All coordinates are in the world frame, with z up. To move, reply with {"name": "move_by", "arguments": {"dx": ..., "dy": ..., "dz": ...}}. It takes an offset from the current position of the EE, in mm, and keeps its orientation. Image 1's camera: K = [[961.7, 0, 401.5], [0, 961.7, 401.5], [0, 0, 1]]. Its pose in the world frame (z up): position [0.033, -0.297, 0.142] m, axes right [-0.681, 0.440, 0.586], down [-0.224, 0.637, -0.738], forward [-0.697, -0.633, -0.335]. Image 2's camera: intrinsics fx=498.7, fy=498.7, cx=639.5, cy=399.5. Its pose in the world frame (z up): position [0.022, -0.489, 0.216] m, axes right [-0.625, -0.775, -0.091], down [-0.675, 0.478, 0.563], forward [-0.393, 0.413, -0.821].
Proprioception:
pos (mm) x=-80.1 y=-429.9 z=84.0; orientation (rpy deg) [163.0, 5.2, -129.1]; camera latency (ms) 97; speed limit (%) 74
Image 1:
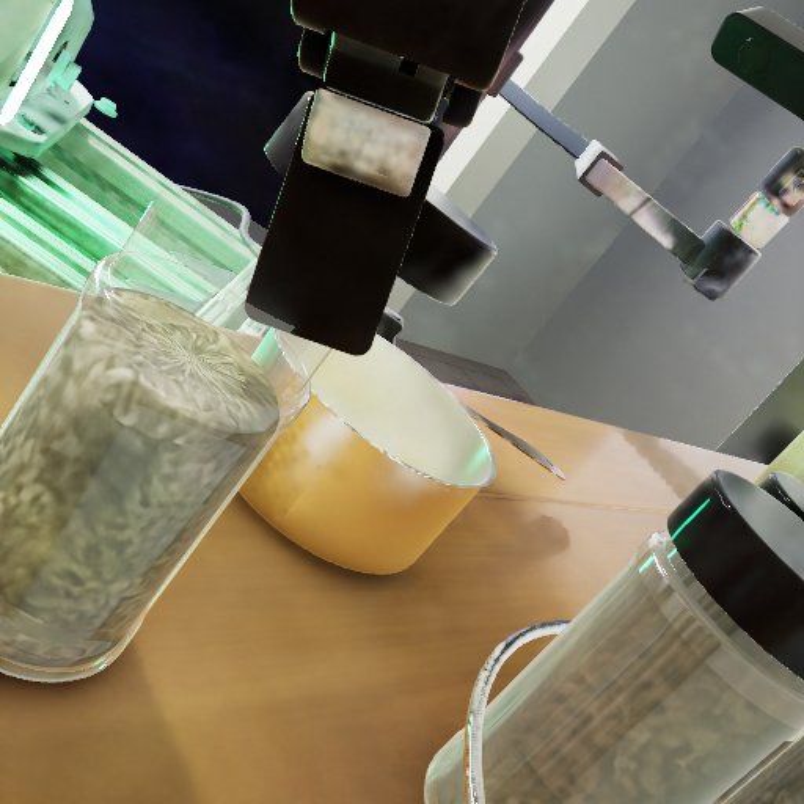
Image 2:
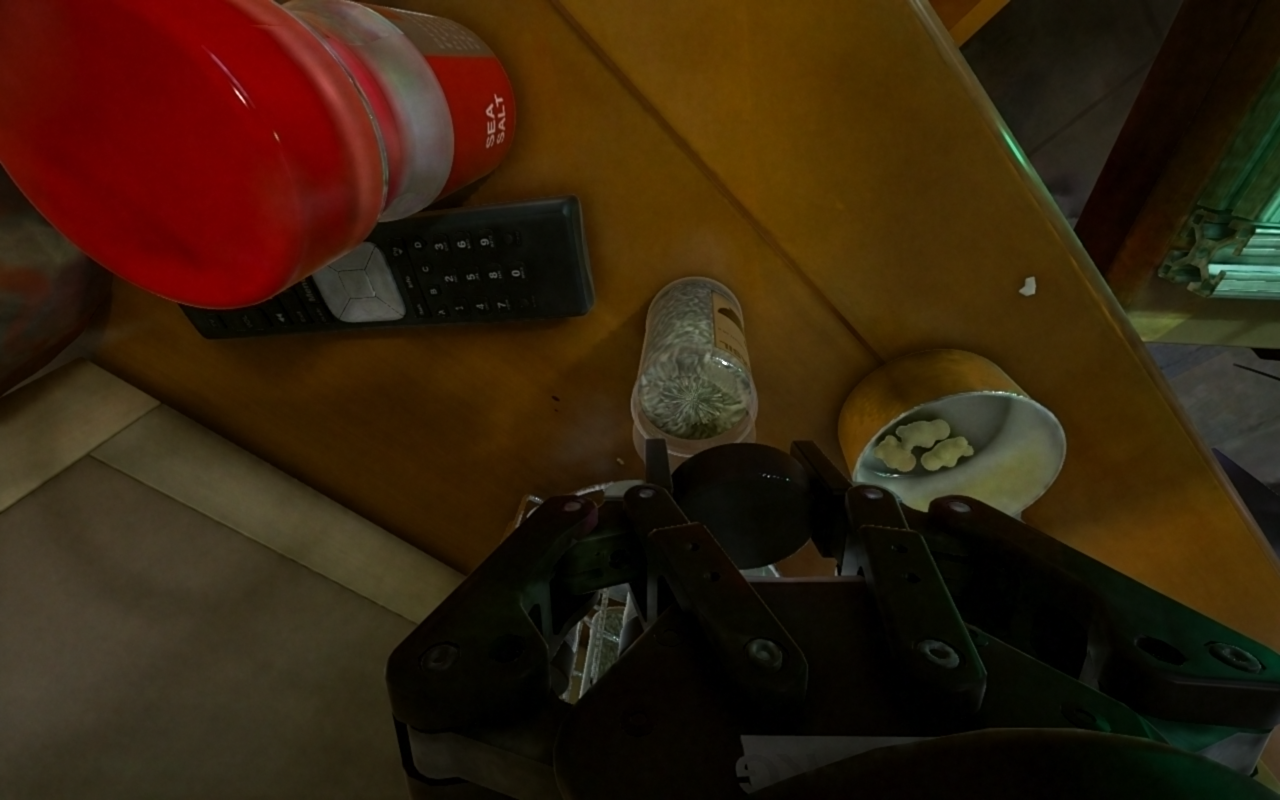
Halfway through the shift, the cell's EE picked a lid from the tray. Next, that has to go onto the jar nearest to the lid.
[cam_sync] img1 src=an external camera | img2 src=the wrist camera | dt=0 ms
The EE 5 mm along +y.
{"name": "move_by", "arguments": {"dx": 0.0, "dy": 5.0, "dz": 0.0}}
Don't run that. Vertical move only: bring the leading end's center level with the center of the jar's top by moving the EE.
{"name": "move_by", "arguments": {"dx": 0.0, "dy": 0.0, "dz": -27.5}}
